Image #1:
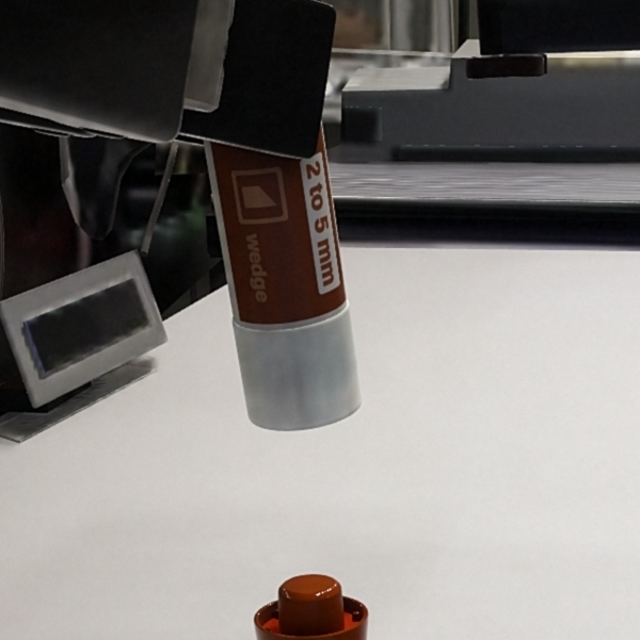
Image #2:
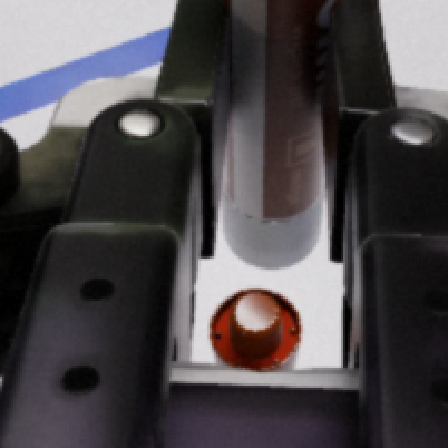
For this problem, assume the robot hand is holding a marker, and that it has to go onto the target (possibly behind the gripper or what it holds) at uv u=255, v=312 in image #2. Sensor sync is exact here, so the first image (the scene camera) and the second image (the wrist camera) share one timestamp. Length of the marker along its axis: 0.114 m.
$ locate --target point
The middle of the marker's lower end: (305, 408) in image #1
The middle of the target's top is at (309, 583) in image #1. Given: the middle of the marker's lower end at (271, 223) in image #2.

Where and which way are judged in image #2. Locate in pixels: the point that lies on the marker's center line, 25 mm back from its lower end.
(274, 147)

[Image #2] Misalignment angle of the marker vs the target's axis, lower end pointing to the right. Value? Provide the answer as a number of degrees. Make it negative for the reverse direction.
-1

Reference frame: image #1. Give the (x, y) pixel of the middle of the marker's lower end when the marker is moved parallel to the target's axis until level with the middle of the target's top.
(313, 591)

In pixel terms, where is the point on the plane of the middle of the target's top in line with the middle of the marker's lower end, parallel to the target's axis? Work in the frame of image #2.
(271, 321)

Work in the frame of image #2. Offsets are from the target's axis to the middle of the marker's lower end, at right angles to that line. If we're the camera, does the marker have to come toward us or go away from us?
away from us

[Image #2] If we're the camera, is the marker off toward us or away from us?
toward us

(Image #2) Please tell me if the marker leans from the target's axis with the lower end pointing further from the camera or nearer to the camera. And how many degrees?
9° further

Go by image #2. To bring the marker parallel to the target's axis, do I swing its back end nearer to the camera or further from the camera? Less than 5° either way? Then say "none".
Further

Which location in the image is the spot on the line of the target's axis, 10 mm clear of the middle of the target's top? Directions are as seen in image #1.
(306, 525)

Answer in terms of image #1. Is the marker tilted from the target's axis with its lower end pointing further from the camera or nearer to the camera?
Further

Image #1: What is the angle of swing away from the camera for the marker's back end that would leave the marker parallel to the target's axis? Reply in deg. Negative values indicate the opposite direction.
+6
